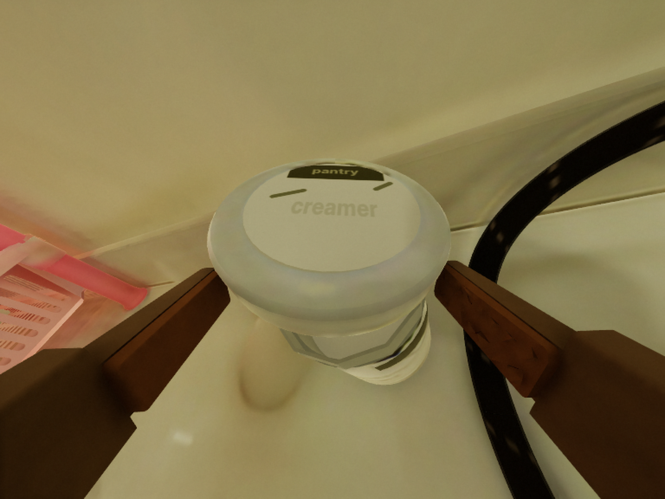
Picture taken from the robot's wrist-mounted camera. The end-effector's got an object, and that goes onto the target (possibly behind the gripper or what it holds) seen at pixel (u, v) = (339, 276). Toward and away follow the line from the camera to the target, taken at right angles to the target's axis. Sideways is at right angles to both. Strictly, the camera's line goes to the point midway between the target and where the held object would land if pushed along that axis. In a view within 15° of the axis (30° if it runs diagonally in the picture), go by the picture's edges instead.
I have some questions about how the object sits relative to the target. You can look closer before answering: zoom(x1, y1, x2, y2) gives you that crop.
zoom(130, 109, 520, 499)
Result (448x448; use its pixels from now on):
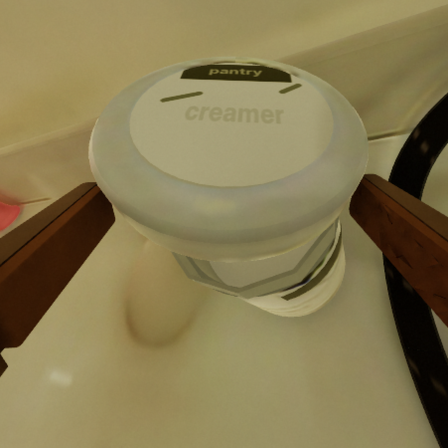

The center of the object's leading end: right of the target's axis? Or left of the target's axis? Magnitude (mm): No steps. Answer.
6.7 mm right

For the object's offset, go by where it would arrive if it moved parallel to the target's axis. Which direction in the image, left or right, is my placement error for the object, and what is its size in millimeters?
Right, 6.7 mm

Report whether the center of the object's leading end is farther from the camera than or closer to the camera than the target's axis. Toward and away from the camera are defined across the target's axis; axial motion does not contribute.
farther
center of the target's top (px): (240, 191)

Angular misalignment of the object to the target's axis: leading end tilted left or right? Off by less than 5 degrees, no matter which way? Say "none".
left

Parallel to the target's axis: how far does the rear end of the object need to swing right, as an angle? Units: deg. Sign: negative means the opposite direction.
-18.9
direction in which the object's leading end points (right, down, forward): [0.01, 0.67, 0.75]
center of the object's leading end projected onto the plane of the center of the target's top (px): (250, 180)
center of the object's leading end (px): (230, 145)
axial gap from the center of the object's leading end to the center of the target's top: 25.1 mm
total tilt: 20.4 degrees
